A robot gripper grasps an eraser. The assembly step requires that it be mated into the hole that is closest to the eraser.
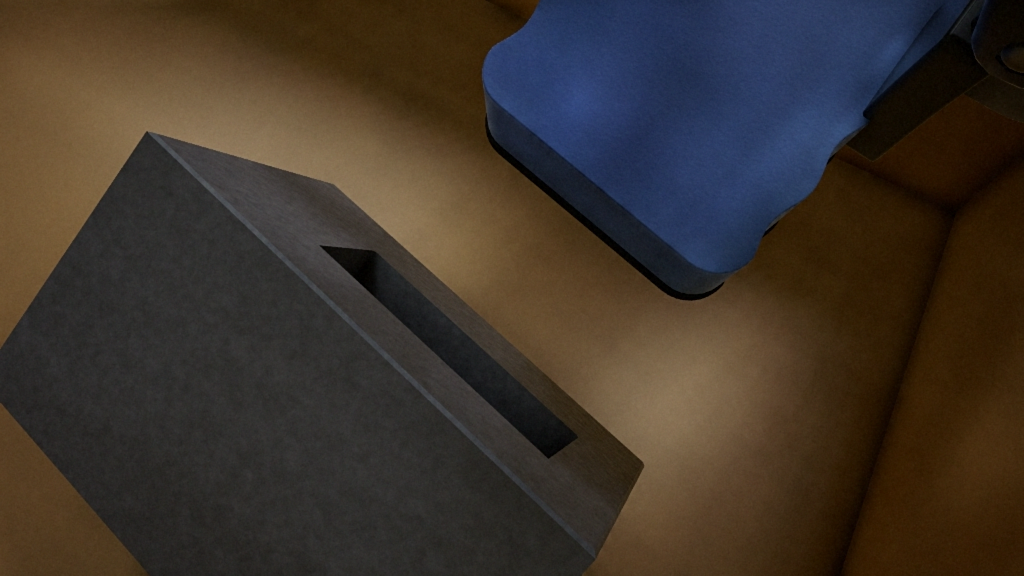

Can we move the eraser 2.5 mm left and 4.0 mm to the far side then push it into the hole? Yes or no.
No. Swing the eraser's back end 3° left and 17° to the near side, pivoting on its leading end. Twist it 5° clockwise, as seen from its back end. Then make that move, and guide it straight in.
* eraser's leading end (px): (582, 204)
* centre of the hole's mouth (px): (452, 343)
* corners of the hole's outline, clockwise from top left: (316, 242), (374, 250), (578, 436), (551, 461)
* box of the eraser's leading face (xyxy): [473, 89, 708, 306]
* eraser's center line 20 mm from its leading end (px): (660, 117)
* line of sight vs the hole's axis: 74°
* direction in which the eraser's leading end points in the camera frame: [-0.66, 0.74, -0.12]
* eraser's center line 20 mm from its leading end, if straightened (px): (662, 105)
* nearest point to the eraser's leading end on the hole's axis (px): (571, 194)
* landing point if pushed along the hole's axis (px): (459, 357)
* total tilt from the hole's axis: 17°
